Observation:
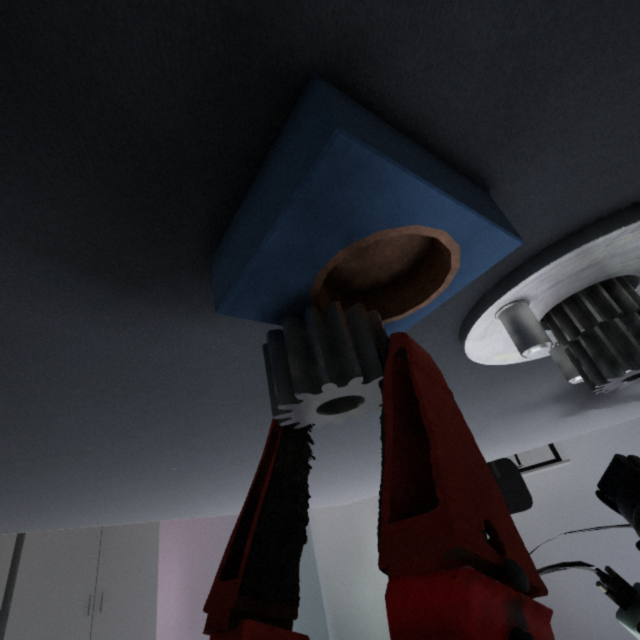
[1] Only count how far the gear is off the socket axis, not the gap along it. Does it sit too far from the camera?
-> Yes.
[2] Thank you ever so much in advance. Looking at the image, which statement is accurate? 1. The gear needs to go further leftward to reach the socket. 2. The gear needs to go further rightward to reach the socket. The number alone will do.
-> 2
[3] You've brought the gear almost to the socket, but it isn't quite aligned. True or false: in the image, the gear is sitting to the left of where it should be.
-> True
